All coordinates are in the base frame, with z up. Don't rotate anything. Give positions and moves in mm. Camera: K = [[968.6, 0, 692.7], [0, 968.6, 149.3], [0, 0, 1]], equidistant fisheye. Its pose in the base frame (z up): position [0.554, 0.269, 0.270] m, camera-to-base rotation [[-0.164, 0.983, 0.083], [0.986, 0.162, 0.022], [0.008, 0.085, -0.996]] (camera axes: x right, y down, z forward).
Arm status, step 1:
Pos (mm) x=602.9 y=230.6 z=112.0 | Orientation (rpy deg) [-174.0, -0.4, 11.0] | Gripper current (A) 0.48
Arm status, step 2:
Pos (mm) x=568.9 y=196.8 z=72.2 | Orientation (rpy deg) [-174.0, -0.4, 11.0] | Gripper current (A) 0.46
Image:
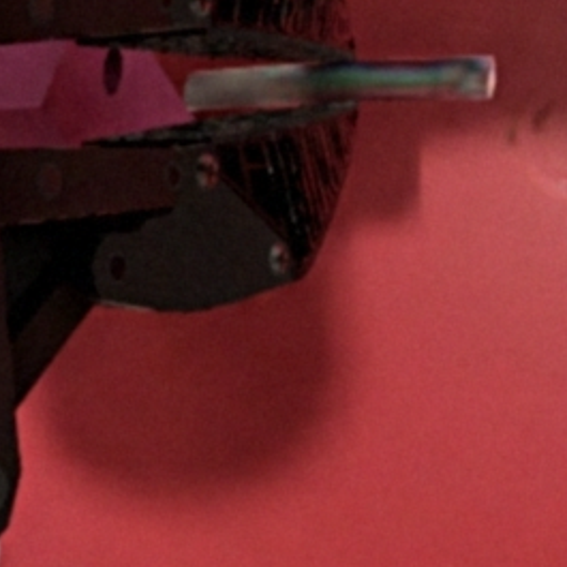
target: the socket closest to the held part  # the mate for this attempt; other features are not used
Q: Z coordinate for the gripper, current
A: 72.2 mm

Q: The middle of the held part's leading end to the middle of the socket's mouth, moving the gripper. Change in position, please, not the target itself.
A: x=-1.4 y=-23.7 z=-1.7

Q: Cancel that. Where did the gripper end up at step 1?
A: x=602.9 y=230.6 z=112.0
